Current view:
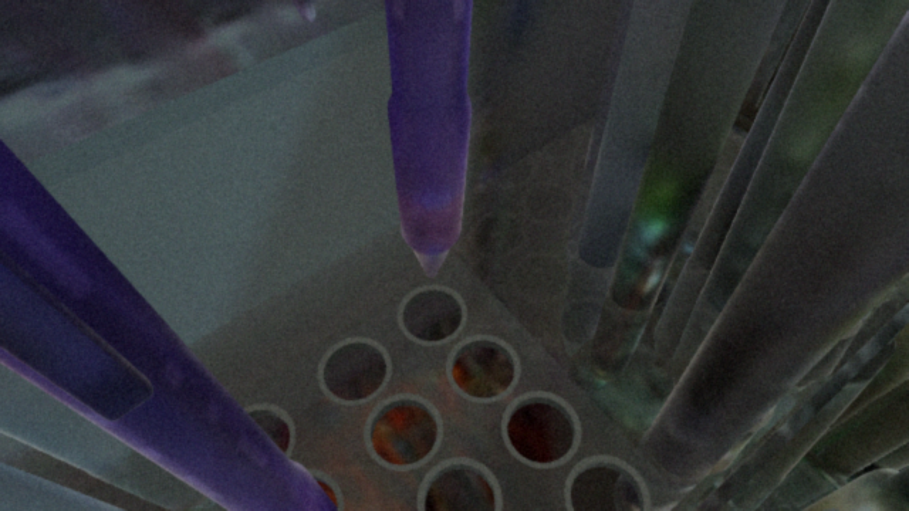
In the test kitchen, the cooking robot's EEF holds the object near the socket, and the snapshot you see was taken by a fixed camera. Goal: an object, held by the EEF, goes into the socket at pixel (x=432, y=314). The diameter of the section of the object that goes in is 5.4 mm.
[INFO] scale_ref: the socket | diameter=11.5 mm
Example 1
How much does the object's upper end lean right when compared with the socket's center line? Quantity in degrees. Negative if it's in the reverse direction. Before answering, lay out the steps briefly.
Lower end at [431, 276]
50 mm back along its center line: [429, 70]
If it were straight, that would be at [409, 56]
The difference has a component of 17.8 px right
At about 7.9 px/mm, that's 17.8 / 7.9 = 2.3 mm
Its upper end leans asin(2.3 / 50) = 3° that way, so its lower end points left
Answer: 3

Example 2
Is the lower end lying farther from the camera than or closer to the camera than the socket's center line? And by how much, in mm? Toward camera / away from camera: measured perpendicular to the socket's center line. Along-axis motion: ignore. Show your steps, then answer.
Lower end at [431, 276], socket at [432, 314]
Gap along the axis ≈ 4.4 mm
Pushed straight in, it lands at [432, 288]
Its miss has a component of 25.5 px farther from the camera
Scale that way ≈ 4.29 px/mm
Offset = 25.5 / 4.29 = 5.9 mm
Answer: Farther, 5.9 mm

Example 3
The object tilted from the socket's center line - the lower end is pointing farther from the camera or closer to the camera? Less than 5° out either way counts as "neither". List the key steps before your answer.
If it were straight, the object would be seen about 34° from end-on
It's seen about 31° from end-on
Its upper end leans 34 - 31 = 3° closer to the camera, so its lower end points farther from the camera
Answer: neither
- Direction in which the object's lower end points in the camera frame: [-0.03, 0.54, 0.84]
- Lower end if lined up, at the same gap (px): [431, 302]
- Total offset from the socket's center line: 6.0 mm
